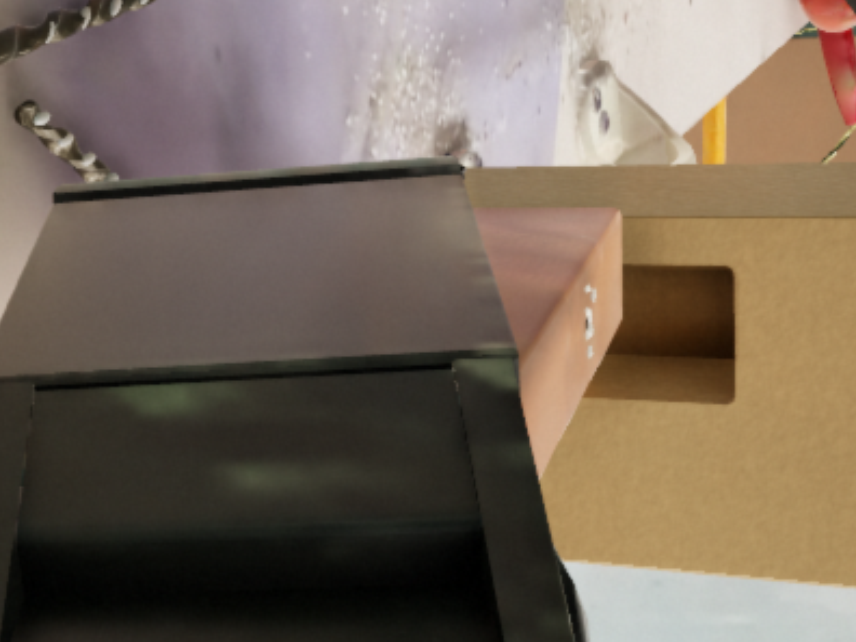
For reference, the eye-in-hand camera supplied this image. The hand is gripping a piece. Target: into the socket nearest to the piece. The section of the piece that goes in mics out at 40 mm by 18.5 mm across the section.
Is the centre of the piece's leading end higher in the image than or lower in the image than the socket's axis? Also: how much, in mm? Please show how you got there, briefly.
Leading end at (491, 266), socket at (594, 331)
Gap along the axis ≈ 15.6 mm
Pushed straight in, it lands at (520, 241)
Its miss has a component of 79.3 px up in the image
Scale that way ≈ 5.86 px/mm
Offset = 79.3 / 5.86 = 13.5 mm
Answer: higher, 13.5 mm
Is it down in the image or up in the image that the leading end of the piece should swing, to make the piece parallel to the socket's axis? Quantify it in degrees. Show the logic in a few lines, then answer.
Leading end at (491, 266)
10 mm back along its center line: (477, 282)
If it were straight, that would be at (471, 283)
The difference has a component of 1.5 px up in the image
At about 6.32 px/mm, that's 1.5 / 6.32 = 0.2 mm
Its back end leans asin(0.2 / 10) = 1° that way, so its leading end points down in the image
Answer: up, 1°
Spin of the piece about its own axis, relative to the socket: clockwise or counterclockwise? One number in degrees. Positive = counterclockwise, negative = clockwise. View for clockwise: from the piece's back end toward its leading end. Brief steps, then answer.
Across its leading end, its midline runs from (367, 265) to (621, 267)
Matched to the socket, that would run from (367, 267) to (621, 264)
So it's rolled about 1° clockwise
Answer: -1
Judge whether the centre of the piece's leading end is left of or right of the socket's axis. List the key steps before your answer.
Leading end at (491, 266), socket at (594, 331)
Gap along the axis ≈ 15.6 mm
Pushed straight in, it lands at (520, 241)
Its miss has a component of 81.4 px left
Scale that way ≈ 6.07 px/mm
Offset = 81.4 / 6.07 = 13.4 mm
Answer: left
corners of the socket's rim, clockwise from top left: (459, 262), (734, 265), (735, 405), (467, 391)
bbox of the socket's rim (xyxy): [459, 262, 735, 405]
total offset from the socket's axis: 19.1 mm
